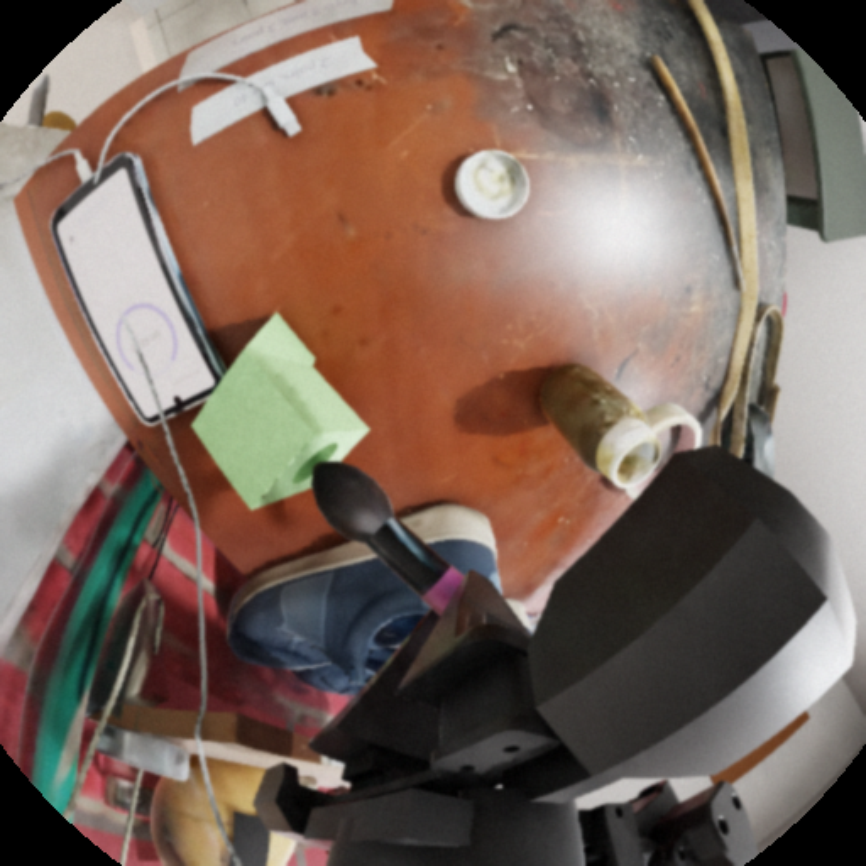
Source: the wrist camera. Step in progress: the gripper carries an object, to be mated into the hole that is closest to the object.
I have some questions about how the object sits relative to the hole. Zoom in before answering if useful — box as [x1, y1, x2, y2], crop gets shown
[200, 350, 490, 640]
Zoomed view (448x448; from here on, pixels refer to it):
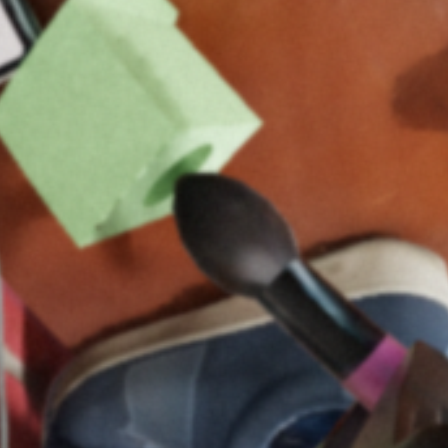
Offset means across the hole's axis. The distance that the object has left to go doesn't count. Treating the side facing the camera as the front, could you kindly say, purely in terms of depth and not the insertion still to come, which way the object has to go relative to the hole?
Toward the back
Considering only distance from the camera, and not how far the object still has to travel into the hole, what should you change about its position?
Move it farther from the camera
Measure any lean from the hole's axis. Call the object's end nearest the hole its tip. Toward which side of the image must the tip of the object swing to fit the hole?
Right
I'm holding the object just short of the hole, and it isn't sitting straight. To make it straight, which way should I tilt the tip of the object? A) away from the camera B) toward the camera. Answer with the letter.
B
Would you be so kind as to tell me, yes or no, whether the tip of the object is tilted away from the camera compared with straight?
Yes
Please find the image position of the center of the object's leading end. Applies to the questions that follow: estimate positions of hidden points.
(181, 179)
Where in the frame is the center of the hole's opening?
(178, 176)
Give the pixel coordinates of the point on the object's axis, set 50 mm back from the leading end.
(308, 306)
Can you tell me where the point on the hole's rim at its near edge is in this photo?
(170, 166)
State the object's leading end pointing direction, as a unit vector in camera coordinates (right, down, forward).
[-0.74, -0.64, 0.21]
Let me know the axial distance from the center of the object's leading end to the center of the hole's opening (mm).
3.9 mm
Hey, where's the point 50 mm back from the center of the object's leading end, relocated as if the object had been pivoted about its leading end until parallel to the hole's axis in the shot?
(302, 312)
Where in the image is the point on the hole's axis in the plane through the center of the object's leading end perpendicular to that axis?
(186, 185)
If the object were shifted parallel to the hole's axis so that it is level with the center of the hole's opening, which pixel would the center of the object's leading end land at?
(172, 169)
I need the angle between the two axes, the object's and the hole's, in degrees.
9°
